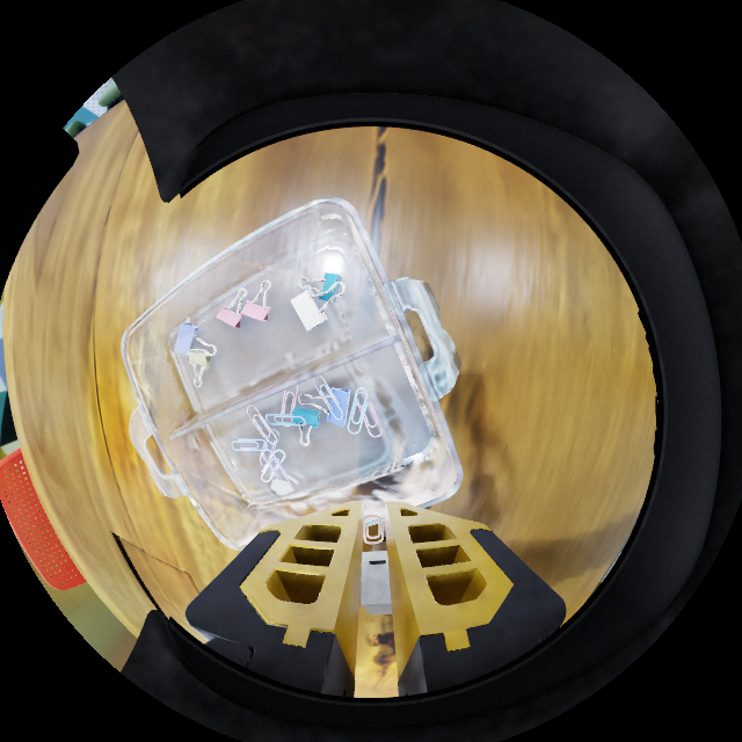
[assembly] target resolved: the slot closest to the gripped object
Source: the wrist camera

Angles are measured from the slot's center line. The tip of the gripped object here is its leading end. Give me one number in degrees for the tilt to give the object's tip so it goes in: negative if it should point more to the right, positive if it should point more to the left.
-5.6°

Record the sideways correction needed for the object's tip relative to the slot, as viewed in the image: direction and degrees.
Right, 5.6°

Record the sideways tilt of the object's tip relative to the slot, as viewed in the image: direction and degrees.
Left, 5.6°

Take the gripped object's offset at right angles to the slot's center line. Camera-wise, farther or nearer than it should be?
Nearer

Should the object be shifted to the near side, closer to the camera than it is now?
No

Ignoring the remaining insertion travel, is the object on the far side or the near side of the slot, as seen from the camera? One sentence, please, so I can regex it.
It is on the near side.

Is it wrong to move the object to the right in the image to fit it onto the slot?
Yes

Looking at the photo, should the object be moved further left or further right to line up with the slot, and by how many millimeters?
Further left, 1.8 mm

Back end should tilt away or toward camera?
away
